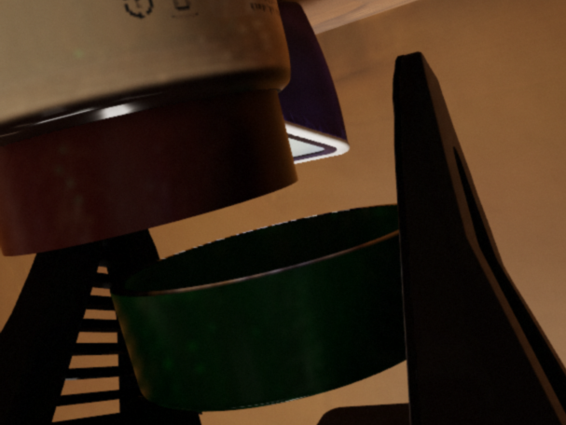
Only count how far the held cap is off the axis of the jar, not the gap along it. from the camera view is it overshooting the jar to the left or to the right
to the right
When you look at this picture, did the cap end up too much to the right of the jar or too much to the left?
right
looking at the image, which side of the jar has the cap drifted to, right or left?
right
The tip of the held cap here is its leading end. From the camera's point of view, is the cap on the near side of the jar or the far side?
The near side.
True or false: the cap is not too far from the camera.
True
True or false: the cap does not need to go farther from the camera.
False
